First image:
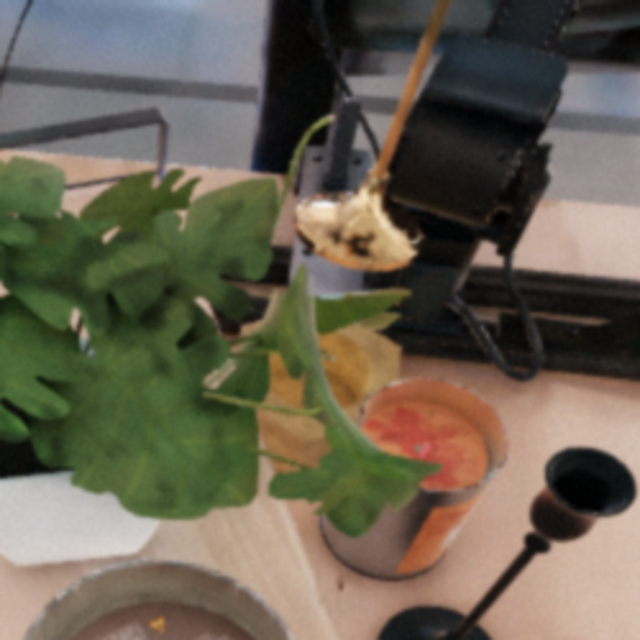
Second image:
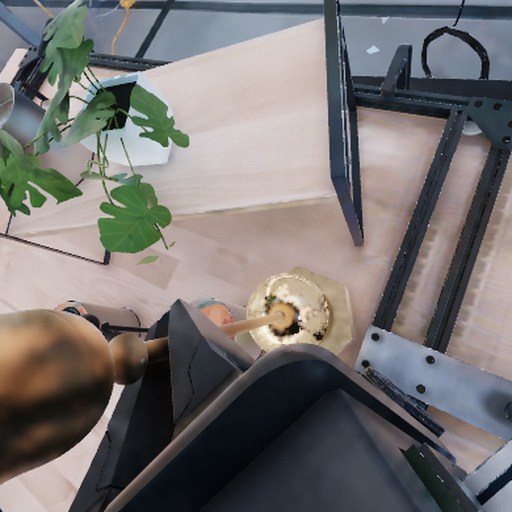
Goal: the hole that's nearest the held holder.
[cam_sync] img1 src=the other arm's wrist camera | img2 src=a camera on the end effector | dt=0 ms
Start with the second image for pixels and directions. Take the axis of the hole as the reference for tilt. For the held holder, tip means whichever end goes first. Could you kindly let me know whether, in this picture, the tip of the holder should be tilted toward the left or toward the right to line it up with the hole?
The tip should be tilted toward the right.
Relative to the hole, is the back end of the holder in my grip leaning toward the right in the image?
Yes
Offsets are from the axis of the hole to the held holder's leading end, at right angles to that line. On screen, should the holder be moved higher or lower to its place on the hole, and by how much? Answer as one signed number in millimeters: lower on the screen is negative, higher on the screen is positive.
+6 mm
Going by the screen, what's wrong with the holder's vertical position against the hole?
It's low
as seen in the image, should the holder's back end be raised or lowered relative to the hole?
it should be raised.
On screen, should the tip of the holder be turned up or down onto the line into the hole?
down
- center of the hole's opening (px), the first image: (315, 368)
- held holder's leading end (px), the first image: (356, 233)
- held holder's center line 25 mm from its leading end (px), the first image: (374, 186)
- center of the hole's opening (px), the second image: (301, 316)
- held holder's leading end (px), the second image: (287, 314)
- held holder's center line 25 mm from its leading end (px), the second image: (280, 316)
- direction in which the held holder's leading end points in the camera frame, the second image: [0.22, 0.15, 0.96]
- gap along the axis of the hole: 88 mm
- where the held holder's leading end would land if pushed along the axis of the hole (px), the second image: (310, 322)
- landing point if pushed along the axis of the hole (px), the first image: (320, 356)
